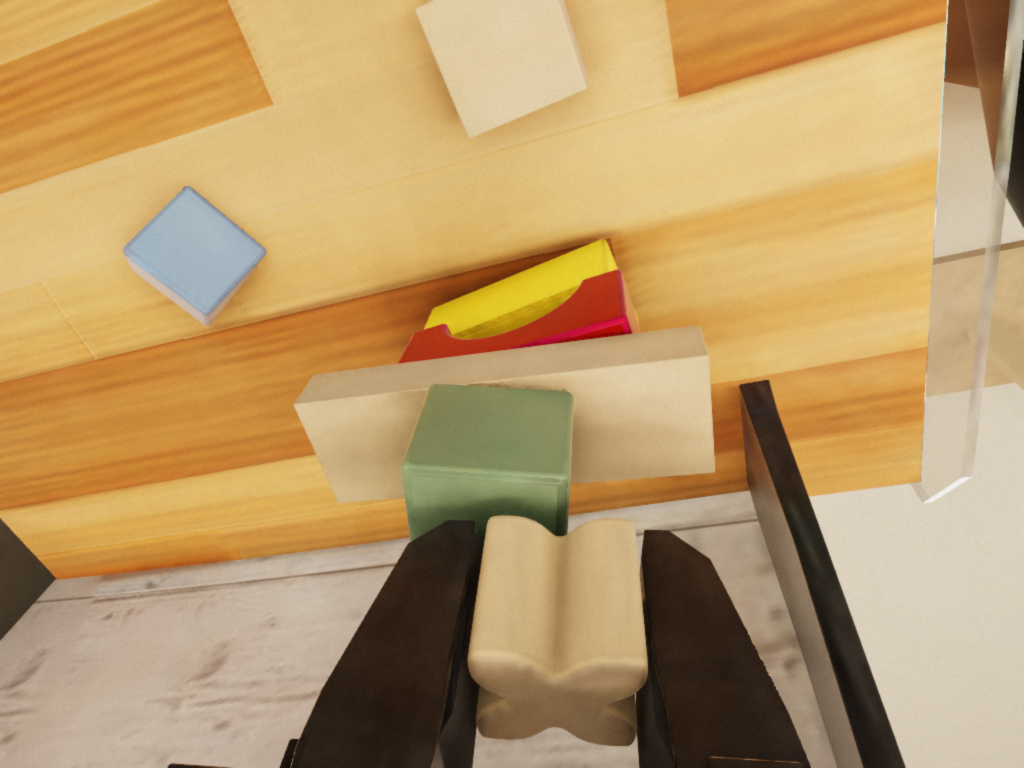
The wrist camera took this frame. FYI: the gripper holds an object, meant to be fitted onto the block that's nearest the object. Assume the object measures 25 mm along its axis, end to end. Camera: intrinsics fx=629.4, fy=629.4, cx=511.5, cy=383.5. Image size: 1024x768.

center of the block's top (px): (486, 537)
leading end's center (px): (559, 560)
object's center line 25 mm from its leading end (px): (555, 705)
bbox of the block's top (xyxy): [399, 469, 570, 597]
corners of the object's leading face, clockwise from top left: (485, 510), (636, 515), (625, 606), (493, 599)
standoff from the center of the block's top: 0.0030 m
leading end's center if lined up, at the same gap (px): (483, 549)
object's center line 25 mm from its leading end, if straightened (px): (552, 696)
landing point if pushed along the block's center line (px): (560, 547)
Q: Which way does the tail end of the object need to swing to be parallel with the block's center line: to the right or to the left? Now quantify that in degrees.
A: left, 1°
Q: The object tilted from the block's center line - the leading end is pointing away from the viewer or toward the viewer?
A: toward
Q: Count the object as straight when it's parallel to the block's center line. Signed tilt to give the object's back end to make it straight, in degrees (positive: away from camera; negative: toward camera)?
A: -5°
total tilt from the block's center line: 5°
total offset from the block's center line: 0.0134 m
